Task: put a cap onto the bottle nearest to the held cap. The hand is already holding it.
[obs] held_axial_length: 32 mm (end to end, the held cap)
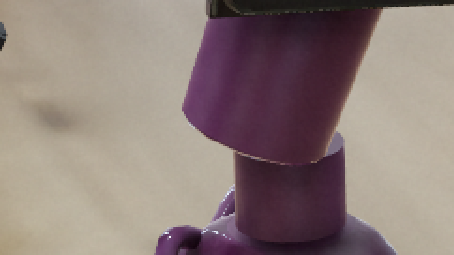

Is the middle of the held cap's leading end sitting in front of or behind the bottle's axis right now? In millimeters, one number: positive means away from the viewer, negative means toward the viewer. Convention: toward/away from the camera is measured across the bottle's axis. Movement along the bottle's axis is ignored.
-8.5
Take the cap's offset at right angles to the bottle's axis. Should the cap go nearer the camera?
No
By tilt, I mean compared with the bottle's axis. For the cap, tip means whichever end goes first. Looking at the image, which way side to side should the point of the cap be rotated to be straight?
Right
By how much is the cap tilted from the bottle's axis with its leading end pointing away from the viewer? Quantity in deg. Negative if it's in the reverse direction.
-1.5
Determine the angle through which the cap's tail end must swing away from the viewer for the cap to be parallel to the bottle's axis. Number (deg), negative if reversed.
-1.5
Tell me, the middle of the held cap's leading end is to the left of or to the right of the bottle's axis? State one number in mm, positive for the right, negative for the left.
-3.6
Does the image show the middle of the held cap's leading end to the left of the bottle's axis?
yes
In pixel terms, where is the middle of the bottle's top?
(288, 142)
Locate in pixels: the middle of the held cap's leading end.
(252, 134)
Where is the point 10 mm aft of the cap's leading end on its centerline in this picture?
(283, 44)
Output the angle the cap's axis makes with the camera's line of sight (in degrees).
72.2°
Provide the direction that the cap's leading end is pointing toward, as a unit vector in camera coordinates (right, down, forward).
[-0.33, 0.92, 0.22]
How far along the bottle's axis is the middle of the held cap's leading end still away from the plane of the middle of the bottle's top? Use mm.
4.1 mm
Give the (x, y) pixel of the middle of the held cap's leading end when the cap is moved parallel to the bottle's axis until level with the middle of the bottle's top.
(253, 173)
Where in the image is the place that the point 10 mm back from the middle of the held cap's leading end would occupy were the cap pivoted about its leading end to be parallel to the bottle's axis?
(249, 40)
